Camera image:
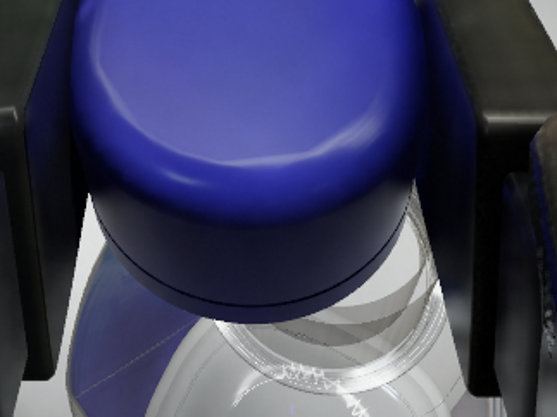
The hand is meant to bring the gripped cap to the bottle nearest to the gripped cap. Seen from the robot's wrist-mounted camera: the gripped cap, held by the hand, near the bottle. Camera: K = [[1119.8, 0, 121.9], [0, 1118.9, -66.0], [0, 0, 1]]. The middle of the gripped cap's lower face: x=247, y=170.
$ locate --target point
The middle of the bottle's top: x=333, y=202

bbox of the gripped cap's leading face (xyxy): [91, 40, 410, 325]
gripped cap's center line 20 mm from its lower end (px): x=242, y=49
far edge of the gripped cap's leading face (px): x=256, y=40
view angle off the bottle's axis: 20 deg
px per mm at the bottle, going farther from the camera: 9.1
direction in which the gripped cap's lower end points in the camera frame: [0.10, 0.65, 0.75]
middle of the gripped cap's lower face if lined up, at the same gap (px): x=340, y=146
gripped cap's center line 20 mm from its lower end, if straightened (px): x=242, y=77
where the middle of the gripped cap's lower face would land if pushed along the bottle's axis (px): x=250, y=224
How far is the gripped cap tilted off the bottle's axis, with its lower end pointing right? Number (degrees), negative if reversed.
0
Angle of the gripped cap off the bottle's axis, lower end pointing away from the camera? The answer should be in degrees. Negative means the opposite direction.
-8
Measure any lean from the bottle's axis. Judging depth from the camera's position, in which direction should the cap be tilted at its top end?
Toward the camera's position
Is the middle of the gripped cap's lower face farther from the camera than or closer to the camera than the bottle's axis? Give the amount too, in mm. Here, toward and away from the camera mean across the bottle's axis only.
closer, 3 mm
